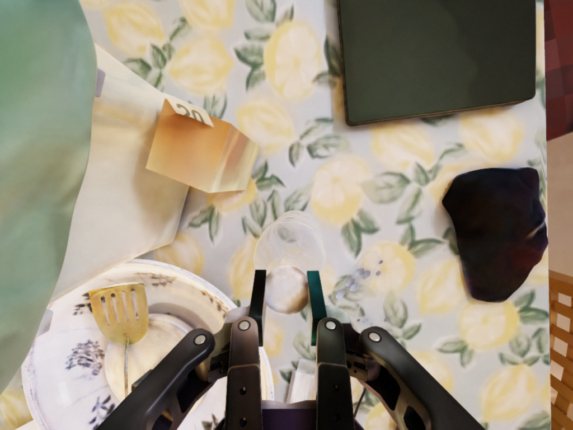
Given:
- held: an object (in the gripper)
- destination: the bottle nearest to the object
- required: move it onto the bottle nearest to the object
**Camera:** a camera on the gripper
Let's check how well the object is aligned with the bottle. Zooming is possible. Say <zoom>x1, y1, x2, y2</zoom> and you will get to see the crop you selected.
<zoom>240, 220, 340, 320</zoom>
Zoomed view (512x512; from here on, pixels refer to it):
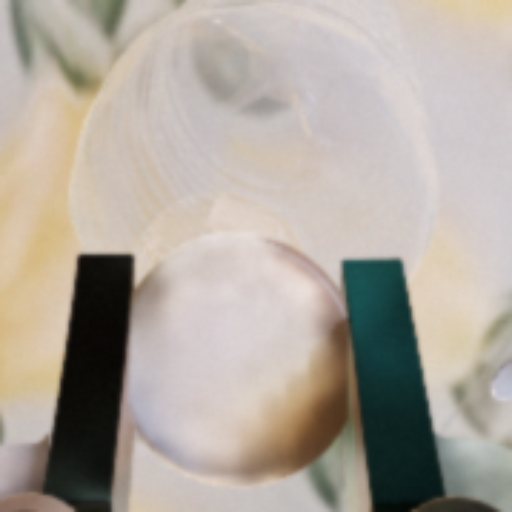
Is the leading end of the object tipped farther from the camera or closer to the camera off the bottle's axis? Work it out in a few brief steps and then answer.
If it were straight, the object would be seen about 22° from end-on
It's seen about 7° from end-on
Its rear end leans 22 - 7 = 15° closer to the camera, so its leading end points farther from the camera
Answer: Farther
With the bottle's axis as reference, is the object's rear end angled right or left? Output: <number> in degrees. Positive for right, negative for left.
+2
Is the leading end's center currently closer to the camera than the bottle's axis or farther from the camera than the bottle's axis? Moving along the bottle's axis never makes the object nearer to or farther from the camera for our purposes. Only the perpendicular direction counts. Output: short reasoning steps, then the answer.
Leading end at (237, 346), bottle at (212, 306)
Gap along the axis ≈ 5.8 mm
Pushed straight on, it lands at (241, 329)
Its miss has a component of 14.0 px farther from the camera
Scale that way ≈ 7.52 px/mm
Offset = 14.0 / 7.52 = 1.9 mm
Answer: Farther
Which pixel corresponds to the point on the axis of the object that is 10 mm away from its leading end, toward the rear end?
(238, 357)
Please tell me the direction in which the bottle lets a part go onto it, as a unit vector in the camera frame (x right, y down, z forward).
[0.09, -0.11, 0.99]
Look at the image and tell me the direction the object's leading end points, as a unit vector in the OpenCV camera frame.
[-0.01, 0.15, 0.99]
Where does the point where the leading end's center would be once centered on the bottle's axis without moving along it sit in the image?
(207, 323)
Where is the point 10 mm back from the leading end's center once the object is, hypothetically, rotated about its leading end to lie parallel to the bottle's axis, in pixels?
(229, 379)
